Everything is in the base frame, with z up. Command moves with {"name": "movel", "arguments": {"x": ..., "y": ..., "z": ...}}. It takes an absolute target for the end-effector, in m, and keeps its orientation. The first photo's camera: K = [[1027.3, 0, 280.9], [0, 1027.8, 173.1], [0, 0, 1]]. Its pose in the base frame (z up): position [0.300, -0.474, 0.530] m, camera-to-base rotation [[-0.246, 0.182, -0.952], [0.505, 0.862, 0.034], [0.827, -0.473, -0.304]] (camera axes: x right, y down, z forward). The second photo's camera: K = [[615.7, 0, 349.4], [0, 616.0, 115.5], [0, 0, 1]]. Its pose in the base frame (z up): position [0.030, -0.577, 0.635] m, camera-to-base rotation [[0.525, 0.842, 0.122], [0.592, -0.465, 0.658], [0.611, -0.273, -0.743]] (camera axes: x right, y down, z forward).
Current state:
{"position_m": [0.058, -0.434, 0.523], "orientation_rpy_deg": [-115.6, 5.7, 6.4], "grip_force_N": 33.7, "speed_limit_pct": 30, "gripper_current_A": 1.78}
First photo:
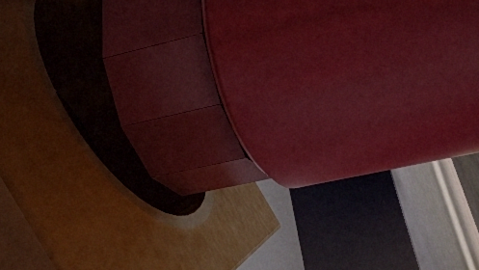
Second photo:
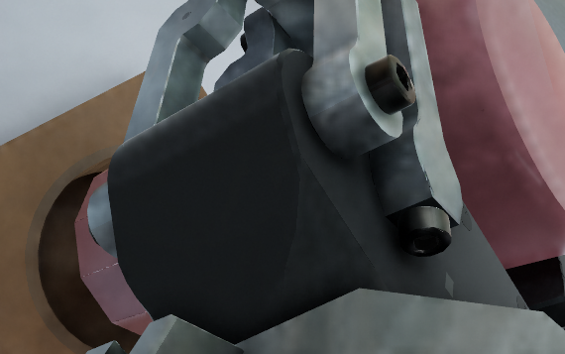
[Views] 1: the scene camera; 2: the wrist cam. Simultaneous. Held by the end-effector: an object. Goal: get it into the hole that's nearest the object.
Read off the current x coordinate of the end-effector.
0.058 m
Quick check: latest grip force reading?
33.7 N
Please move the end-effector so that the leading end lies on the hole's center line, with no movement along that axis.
{"name": "movel", "arguments": {"x": 0.059, "y": -0.435, "z": 0.523}}
